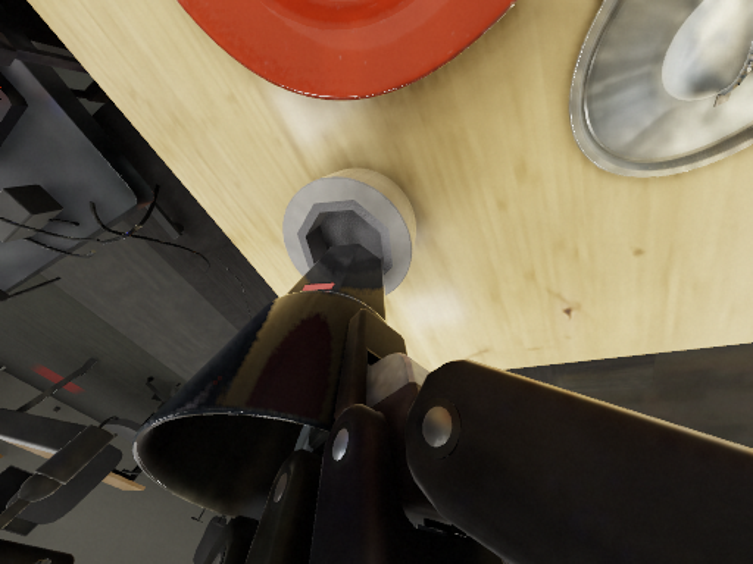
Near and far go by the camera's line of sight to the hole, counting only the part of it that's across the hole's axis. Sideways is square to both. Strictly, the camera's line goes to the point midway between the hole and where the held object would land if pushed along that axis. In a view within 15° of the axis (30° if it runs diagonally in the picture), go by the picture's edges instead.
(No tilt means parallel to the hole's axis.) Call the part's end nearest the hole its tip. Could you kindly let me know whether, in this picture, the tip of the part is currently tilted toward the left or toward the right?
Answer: The tip is tilted toward the left.
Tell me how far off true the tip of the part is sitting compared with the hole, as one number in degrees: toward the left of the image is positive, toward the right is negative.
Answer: 5°
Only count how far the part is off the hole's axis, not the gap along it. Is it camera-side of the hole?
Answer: No.
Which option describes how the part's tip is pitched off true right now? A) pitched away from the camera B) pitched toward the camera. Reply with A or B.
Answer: A
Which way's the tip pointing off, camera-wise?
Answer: Away from the camera.
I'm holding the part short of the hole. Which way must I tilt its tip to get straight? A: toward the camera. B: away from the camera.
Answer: A
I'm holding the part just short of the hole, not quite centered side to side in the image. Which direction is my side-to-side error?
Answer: Rightward.
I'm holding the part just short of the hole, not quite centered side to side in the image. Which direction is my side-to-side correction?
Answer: Leftward.
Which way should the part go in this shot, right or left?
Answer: It should go left.
